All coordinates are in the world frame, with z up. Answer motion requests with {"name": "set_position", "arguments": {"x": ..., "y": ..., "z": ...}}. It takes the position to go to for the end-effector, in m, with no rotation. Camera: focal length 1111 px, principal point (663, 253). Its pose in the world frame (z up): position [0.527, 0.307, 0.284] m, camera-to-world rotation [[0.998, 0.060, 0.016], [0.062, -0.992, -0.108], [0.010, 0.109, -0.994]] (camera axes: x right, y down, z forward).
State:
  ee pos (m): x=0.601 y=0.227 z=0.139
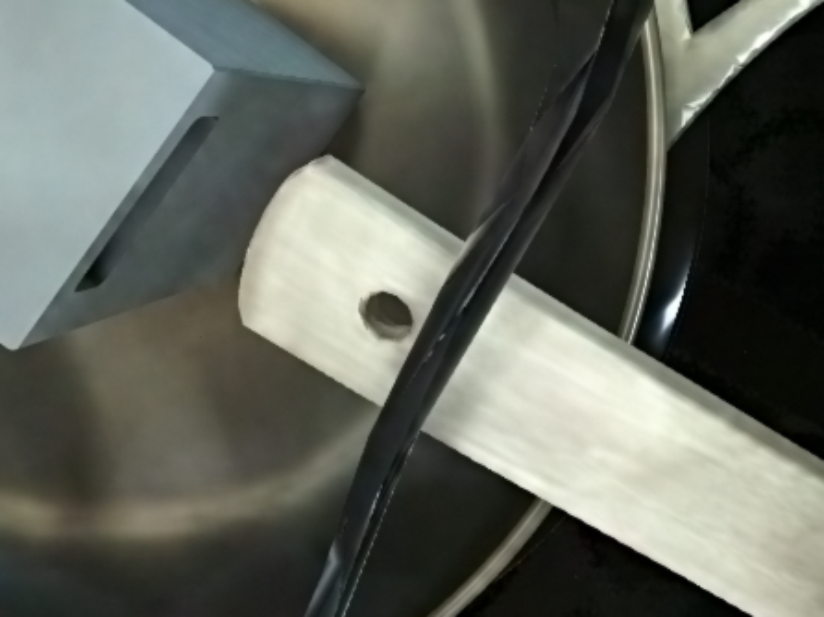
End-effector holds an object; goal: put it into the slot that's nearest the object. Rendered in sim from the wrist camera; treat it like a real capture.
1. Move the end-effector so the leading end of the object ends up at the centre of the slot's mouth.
{"name": "set_position", "arguments": {"x": 0.586, "y": 0.229, "z": 0.141}}
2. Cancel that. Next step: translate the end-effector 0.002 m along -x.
{"name": "set_position", "arguments": {"x": 0.599, "y": 0.227, "z": 0.139}}
